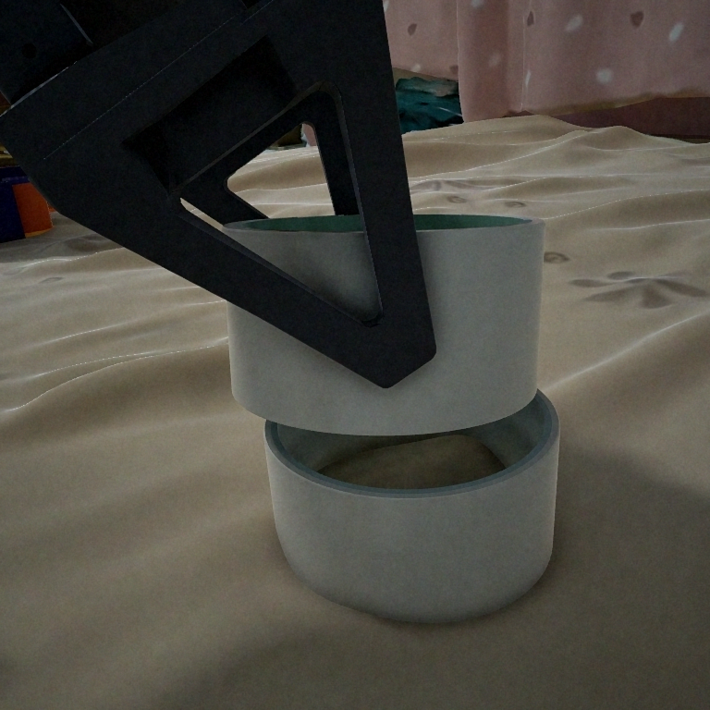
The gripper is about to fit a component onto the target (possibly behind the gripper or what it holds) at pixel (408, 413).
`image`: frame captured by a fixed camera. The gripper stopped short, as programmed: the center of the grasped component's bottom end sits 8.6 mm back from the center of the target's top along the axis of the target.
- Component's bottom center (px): (382, 381)
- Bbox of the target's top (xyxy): [263, 355, 559, 498]
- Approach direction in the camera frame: [0.06, 0.92, 0.39]
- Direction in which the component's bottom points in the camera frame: [0.02, 0.97, 0.25]
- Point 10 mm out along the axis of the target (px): (407, 382)
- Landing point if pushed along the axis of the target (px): (384, 407)
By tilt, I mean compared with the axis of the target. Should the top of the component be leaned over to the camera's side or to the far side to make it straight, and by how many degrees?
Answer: To the camera's side, 8.7 degrees.
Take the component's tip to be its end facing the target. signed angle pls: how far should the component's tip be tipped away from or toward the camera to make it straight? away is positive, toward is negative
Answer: +8.7°
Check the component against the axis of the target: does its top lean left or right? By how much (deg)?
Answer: Right, 2.2 degrees
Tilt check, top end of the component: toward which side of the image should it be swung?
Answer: Left
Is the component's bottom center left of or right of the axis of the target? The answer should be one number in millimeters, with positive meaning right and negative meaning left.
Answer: -7
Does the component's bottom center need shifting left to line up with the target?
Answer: No
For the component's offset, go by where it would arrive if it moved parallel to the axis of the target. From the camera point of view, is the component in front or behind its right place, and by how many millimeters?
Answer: Behind, 4 mm
